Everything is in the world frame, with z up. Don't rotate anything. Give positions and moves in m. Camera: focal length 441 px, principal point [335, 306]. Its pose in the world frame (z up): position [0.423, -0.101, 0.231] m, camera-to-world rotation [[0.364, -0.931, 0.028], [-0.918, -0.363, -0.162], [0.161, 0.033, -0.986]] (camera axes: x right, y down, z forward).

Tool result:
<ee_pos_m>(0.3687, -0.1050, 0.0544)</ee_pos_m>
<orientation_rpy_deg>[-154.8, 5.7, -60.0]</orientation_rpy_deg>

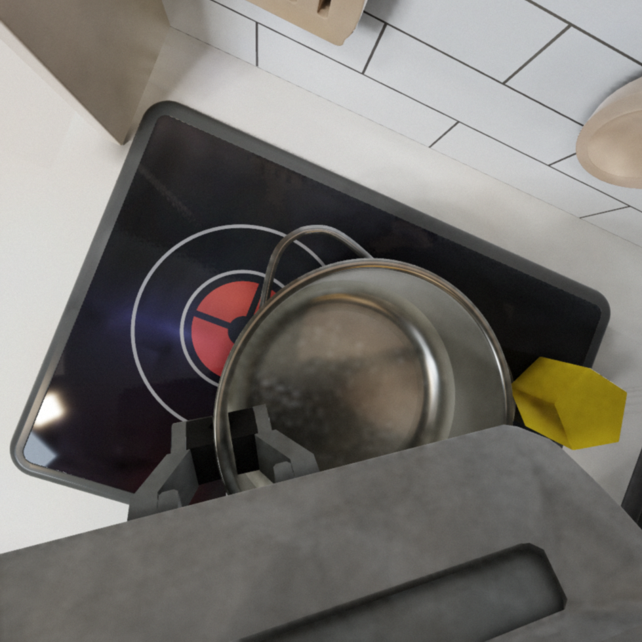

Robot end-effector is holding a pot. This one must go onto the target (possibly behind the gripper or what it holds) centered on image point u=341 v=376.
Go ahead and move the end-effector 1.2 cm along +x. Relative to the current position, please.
(0.0120, 0.0000, 0.0000)
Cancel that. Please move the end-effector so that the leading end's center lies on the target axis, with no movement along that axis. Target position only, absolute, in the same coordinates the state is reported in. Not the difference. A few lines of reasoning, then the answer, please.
Now at (0.3687, -0.1050, 0.0544)
Move by (0.0073, -0.0002, 0.0000)
x: 0.3687 + 0.0073 = 0.3760
y: -0.1050 - 0.0002 = -0.1052
z: 0.0544 + 0.0000 = 0.0544
Final answer: (0.3760, -0.1052, 0.0544)
